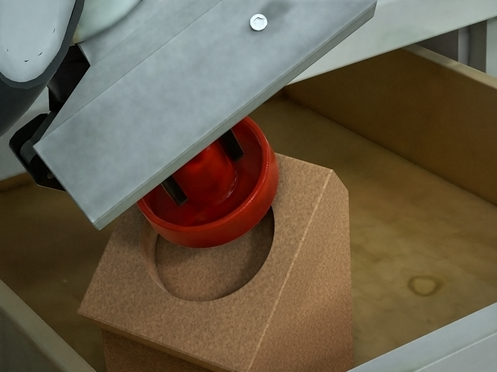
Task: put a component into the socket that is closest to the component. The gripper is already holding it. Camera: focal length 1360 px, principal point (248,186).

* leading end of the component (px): (211,185)
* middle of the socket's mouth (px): (206,232)
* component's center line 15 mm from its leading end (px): (202,171)
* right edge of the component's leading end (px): (279,178)
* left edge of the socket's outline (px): (140,240)
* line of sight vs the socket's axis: 28°
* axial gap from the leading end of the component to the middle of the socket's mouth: 12.6 mm
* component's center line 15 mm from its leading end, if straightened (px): (201,175)
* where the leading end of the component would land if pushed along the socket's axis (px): (219,193)

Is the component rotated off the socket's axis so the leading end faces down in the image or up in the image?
down

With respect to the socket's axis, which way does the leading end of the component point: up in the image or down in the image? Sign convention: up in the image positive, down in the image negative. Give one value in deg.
-8

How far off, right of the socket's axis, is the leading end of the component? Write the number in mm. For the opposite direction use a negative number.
6.9

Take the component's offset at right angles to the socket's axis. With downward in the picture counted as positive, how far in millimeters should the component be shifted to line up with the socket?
+21.3 mm

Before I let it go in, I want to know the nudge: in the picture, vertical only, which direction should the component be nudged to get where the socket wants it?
Down
